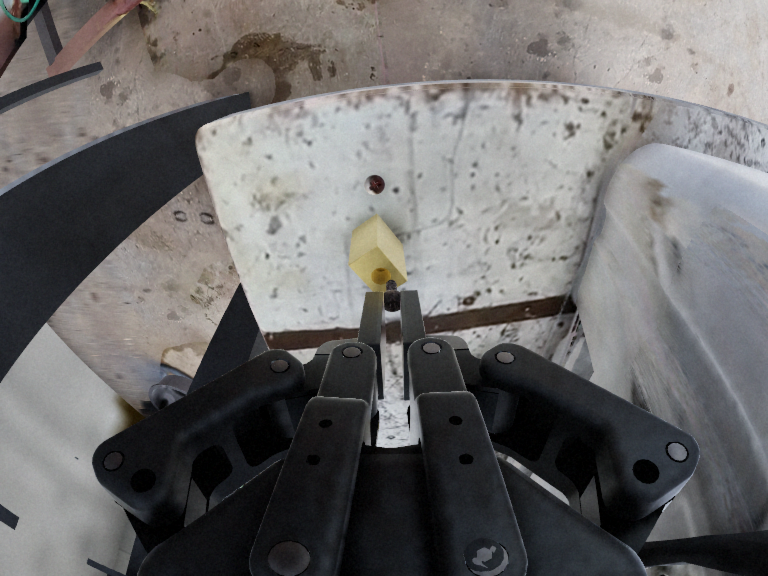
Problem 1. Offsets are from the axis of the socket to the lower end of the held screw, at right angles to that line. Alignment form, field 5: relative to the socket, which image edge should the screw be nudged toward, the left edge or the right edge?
Left edge

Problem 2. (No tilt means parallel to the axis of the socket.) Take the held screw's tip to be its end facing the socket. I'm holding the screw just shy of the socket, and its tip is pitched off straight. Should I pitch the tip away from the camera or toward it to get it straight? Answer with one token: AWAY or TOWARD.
TOWARD

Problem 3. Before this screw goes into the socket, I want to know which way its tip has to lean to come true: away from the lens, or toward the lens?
Toward the lens

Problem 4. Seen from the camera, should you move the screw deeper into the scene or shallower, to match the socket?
Shallower
